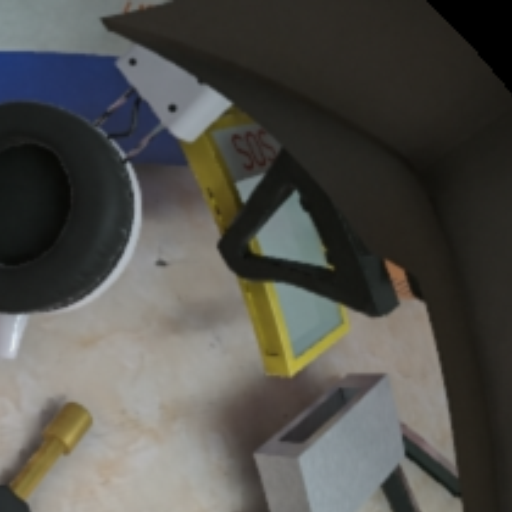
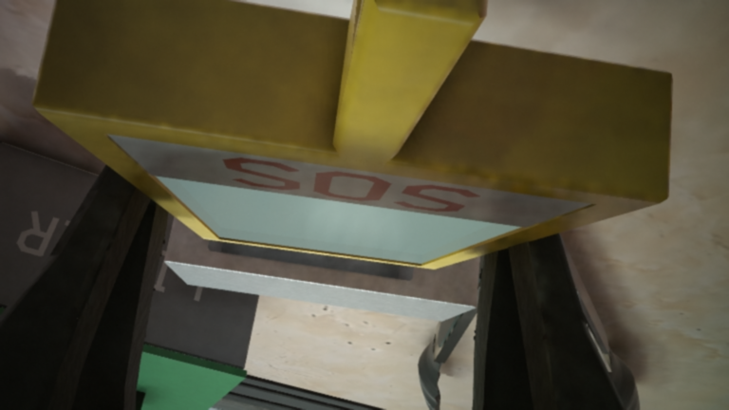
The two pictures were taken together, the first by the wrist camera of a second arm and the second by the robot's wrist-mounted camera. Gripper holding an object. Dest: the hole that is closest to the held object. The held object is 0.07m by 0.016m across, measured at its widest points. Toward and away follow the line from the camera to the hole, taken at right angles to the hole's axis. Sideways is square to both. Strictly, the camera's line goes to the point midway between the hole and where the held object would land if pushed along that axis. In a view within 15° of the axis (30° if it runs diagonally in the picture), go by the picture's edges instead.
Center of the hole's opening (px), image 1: (323,412)
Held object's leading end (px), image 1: (311,351)
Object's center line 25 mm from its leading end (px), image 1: (298,303)
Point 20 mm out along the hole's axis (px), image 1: (313,376)
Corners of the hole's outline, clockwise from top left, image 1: (276,441), (340,387), (364,387), (303,443)
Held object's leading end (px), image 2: (324,228)
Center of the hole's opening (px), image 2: (314,241)
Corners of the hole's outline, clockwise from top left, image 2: (217,202), (417,233), (412,281), (207,250)
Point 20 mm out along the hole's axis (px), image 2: (317,228)
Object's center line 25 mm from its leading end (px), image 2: (328,215)
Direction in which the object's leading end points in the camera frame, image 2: [-0.11, 0.16, 0.98]
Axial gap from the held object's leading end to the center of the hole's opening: 33 mm
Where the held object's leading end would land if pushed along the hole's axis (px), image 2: (319,250)
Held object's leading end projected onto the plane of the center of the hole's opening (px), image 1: (329,411)
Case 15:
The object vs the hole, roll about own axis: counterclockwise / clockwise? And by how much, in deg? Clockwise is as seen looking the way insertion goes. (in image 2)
Counterclockwise, 1°
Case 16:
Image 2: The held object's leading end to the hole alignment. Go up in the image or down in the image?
Up
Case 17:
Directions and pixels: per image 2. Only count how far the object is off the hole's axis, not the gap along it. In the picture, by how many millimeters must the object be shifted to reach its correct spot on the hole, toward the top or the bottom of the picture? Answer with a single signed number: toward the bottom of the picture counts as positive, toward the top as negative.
-3 mm
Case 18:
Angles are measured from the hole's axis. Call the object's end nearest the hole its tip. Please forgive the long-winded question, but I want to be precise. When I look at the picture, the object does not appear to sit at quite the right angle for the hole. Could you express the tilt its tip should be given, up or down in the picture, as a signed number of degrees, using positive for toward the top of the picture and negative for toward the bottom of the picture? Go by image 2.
-6°
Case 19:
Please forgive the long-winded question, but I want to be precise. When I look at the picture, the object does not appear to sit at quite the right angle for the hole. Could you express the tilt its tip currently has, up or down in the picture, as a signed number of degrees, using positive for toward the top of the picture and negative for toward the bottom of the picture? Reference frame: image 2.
+6°
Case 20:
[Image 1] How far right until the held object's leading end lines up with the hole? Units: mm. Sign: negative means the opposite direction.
-3
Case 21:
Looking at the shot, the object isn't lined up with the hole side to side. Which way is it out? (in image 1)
Right
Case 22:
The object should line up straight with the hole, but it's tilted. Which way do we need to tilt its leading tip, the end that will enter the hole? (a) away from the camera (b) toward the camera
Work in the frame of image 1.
b
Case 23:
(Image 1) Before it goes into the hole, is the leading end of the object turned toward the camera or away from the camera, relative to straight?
away
